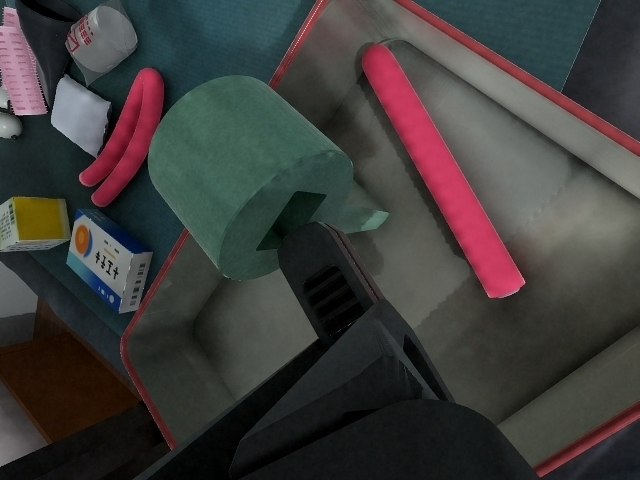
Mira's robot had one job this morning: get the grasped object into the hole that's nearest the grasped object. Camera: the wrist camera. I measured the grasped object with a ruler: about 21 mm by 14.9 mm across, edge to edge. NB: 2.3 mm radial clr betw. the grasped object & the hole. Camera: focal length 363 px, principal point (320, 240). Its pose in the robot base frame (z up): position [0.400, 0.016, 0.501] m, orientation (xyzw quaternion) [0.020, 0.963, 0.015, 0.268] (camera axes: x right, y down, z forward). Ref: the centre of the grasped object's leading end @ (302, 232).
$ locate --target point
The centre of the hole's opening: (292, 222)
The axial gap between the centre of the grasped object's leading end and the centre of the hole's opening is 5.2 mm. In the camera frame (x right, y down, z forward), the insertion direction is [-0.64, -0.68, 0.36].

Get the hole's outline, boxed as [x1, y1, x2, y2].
[254, 190, 327, 251]
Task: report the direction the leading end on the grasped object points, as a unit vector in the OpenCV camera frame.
[-0.50, -0.83, 0.27]
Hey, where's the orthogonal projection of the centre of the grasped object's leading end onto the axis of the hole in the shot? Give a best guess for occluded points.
(301, 232)
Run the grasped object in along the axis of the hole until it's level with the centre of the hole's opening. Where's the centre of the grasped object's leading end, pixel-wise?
(292, 221)
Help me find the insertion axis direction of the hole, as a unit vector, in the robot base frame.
[0.72, -0.70, 0.00]
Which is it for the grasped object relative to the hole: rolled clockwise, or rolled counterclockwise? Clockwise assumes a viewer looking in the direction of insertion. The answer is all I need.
Clockwise
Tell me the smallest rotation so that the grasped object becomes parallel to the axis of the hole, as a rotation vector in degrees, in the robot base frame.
[0, 0, 13]
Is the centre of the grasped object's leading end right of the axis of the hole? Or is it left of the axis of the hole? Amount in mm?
Right, 0.2 mm
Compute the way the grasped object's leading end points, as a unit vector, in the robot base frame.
[0.54, -0.84, -0.01]
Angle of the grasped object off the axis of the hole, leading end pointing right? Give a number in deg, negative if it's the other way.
12.0
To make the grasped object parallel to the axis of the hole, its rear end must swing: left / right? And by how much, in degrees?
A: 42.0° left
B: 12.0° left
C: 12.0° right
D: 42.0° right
C
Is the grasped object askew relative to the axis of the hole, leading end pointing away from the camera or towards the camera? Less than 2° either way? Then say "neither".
Towards
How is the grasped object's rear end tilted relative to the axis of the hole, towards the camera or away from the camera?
Away
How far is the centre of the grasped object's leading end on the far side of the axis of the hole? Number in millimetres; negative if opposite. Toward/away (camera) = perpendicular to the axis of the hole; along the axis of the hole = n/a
0.3
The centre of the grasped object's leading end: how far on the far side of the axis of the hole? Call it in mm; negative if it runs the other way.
0.3
